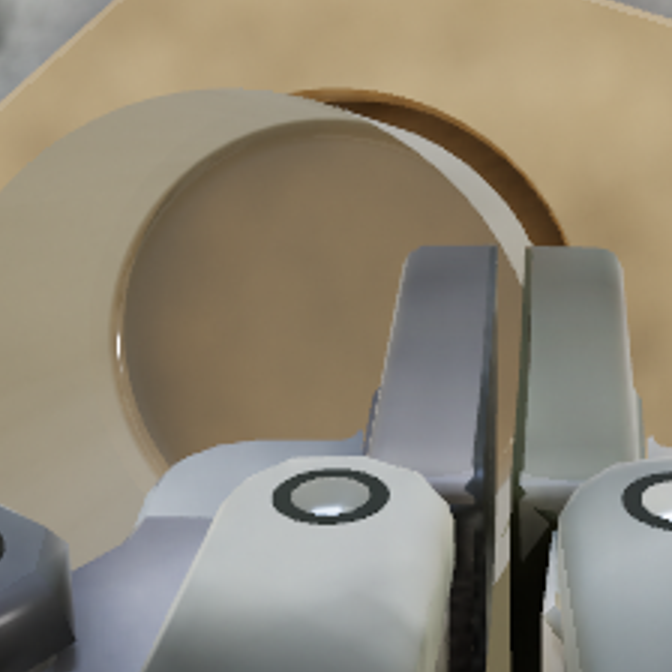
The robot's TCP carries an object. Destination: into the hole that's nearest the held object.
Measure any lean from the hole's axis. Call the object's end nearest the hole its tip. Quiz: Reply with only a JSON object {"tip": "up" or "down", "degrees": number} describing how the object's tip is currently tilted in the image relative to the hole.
{"tip": "up", "degrees": 2}
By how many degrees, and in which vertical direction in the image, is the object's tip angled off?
2° up
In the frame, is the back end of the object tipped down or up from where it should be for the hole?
down
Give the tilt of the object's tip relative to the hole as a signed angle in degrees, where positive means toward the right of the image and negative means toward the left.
+3°
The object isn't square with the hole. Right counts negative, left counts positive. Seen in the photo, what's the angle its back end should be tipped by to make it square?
-3°
